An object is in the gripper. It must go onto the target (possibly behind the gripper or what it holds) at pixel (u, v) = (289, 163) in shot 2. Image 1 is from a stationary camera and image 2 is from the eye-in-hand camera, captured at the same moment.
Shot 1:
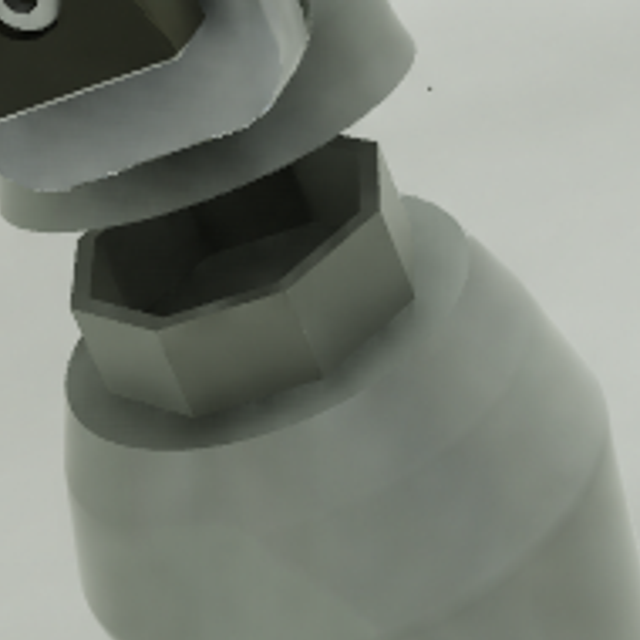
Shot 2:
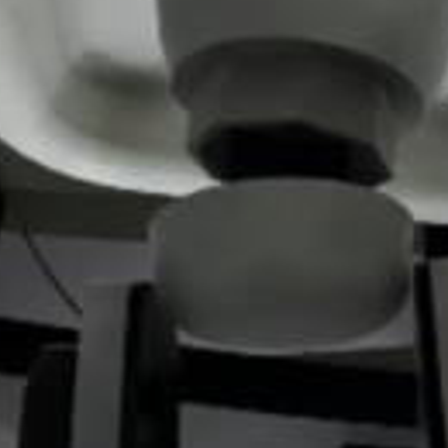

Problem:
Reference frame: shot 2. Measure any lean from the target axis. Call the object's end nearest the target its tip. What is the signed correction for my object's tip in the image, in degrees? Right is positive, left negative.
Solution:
8°
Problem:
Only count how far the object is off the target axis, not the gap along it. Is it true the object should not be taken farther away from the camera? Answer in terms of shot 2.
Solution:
Yes
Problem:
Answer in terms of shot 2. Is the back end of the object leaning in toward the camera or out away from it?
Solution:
toward
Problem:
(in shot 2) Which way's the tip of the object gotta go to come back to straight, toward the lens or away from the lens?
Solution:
Toward
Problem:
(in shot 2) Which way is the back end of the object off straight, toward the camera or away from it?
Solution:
Toward the camera, by 3°.
